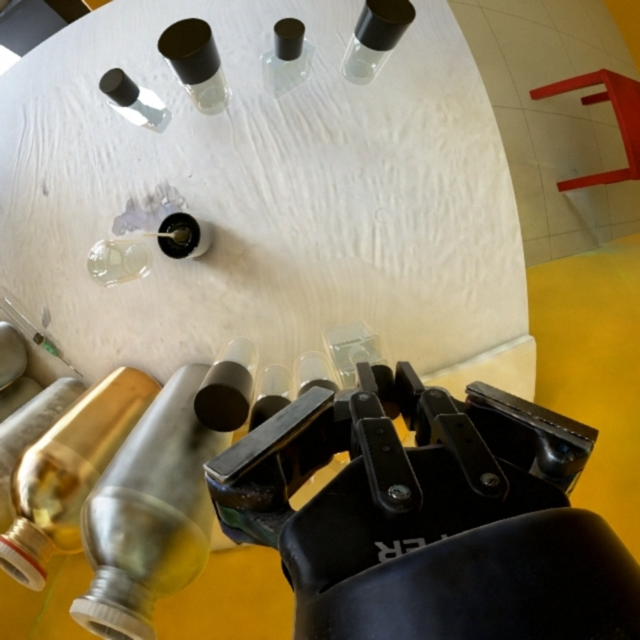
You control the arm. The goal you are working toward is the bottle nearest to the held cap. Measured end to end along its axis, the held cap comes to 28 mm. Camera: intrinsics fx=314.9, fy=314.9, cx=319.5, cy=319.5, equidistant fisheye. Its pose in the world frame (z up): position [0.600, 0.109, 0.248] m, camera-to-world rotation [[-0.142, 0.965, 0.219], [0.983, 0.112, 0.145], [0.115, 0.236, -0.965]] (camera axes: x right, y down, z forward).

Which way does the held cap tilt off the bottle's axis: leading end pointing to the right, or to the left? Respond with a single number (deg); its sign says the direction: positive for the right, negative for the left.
6
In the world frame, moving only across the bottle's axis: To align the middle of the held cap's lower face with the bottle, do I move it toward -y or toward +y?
-y
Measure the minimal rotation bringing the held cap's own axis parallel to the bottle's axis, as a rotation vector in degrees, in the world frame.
[-3, -23, 0]
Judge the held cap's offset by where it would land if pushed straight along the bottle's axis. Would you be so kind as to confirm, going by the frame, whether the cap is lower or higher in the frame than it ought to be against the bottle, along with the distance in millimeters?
Lower, 1.9 mm
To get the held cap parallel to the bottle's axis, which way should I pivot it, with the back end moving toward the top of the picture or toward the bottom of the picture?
up
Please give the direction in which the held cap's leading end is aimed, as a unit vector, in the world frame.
[-0.38, 0.06, -0.92]
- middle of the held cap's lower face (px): (377, 376)
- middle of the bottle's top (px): (361, 359)
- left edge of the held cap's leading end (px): (361, 376)
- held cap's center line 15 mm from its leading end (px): (380, 395)
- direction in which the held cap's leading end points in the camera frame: [0.00, -0.58, 0.81]
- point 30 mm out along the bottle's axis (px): (373, 378)
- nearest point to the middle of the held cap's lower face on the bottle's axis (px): (370, 373)
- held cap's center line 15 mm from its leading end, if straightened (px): (385, 387)
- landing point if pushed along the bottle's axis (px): (367, 362)
